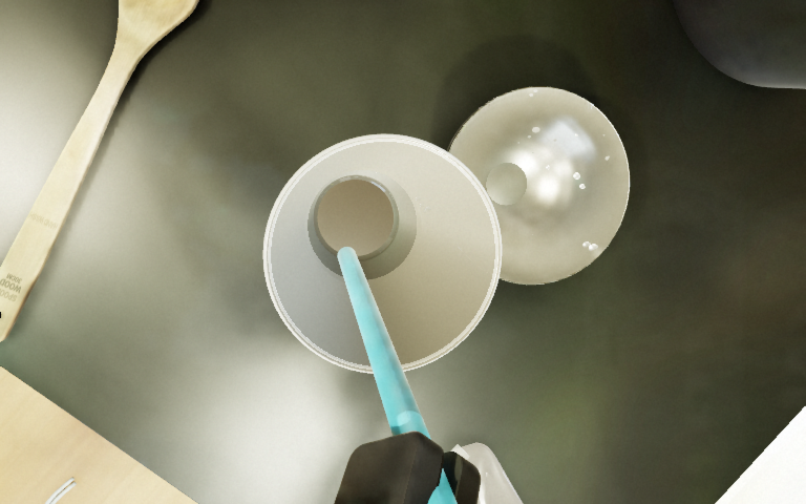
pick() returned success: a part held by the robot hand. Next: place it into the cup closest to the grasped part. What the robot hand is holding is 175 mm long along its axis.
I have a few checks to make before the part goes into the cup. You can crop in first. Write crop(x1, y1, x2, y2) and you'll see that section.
crop(90, 14, 580, 504)
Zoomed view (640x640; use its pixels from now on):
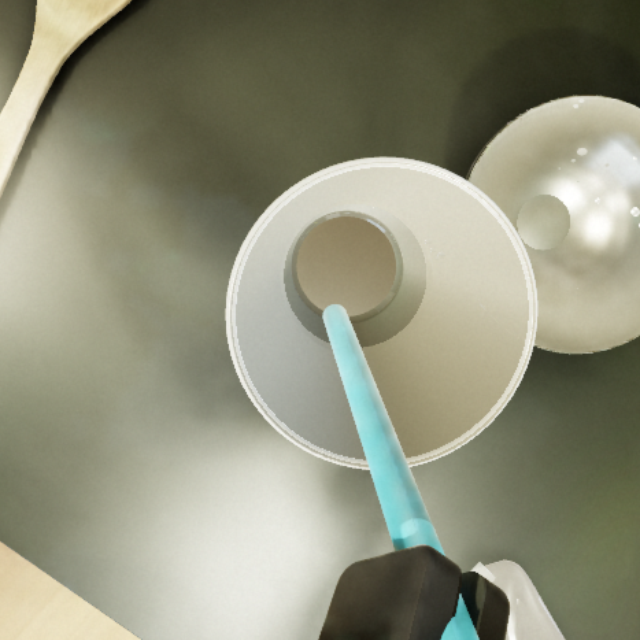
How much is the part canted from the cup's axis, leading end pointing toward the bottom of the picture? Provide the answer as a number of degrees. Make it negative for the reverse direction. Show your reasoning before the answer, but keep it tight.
Leading end at x=334, y=314
50 mm back along its center line: x=358, y=381
If it were straight, that would be at x=345, y=348
The difference has a component of 34.9 px toward the bottom of the picture
At about 4.06 px/mm, that's 34.9 / 4.06 = 8.6 mm
Its rear end leans asin(8.6 / 50) = 10° that way, so its leading end points toward the top of the picture
So: -10
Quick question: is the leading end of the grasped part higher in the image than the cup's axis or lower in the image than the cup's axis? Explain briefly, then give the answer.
Leading end at x=334, y=314, cup at x=386, y=319
Gap along the axis ≈ 2.8 mm
Pushed straight in, it lands at x=333, y=313
Its miss has a component of 7.3 px toward the top of the picture
Scale that way ≈ 3.2 px/mm
Offset = 7.3 / 3.2 = 2.3 mm
So: Higher
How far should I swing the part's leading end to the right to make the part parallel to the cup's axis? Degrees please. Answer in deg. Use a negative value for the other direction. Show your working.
Leading end at x=334, y=314
50 mm back along its center line: x=358, y=381
If it were straight, that would be at x=345, y=348
The difference has a component of 12.5 px to the right
At about 4.16 px/mm, that's 12.5 / 4.16 = 3.0 mm
Its rear end leans asin(3.0 / 50) = 3° that way, so its leading end points to the left
So: 3
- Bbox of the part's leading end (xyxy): [322, 303, 346, 325]
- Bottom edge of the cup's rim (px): x=387, y=463
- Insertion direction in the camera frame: [-0.15, -0.16, 0.98]
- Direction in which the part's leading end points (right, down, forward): [-0.21, -0.32, 0.92]
